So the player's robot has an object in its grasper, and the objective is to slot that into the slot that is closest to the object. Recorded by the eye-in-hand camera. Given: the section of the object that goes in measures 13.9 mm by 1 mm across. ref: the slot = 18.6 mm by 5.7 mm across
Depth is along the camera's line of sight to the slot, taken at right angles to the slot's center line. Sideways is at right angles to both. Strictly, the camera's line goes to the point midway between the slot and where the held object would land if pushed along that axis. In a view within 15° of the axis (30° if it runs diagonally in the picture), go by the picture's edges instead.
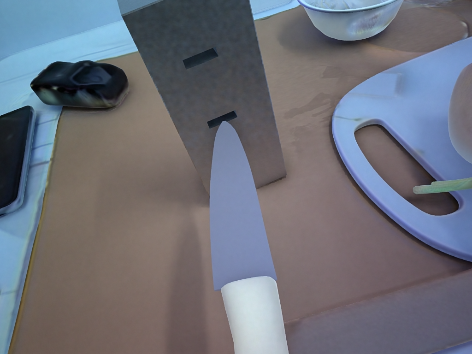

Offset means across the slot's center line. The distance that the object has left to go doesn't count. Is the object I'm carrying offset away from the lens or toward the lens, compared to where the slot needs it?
It's offset toward the lens.

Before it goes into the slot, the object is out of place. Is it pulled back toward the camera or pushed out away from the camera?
Pulled back

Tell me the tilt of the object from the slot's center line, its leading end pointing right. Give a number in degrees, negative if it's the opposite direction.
+12

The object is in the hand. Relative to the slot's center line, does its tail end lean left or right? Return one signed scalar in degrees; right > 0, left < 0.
-12

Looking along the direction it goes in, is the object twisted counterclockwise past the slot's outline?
No.
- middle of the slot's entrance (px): (222, 119)
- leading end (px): (224, 121)
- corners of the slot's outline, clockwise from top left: (206, 121), (235, 110), (237, 117), (209, 129)
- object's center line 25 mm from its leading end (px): (228, 149)
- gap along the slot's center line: 16 mm
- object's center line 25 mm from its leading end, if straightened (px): (238, 147)
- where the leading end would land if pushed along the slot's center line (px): (216, 107)
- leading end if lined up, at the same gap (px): (230, 134)
